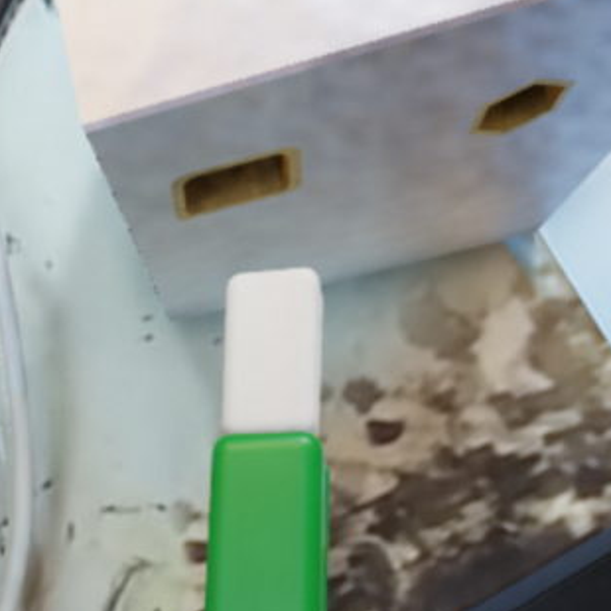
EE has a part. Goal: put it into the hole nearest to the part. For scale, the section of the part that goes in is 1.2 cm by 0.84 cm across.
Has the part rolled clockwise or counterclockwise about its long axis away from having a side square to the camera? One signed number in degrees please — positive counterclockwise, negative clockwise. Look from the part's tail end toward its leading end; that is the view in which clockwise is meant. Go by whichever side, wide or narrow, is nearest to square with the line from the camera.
9
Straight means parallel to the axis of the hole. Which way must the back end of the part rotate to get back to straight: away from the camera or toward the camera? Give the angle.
Away from the camera, 9°
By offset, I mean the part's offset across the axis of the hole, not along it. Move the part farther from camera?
Yes
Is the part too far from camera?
No
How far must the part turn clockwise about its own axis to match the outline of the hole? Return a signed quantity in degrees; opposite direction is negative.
8
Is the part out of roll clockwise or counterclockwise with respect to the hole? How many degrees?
8° counterclockwise
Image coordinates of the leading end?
(275, 281)
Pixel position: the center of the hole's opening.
(236, 185)
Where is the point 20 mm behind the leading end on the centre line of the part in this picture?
(269, 467)
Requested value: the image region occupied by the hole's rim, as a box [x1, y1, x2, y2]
[183, 154, 289, 214]
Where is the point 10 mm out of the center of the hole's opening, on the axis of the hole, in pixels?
(252, 269)
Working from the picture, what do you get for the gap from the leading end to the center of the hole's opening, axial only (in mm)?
14.8
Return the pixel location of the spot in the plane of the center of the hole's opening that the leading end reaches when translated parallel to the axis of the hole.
(248, 141)
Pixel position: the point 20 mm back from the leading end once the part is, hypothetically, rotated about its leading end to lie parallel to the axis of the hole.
(311, 467)
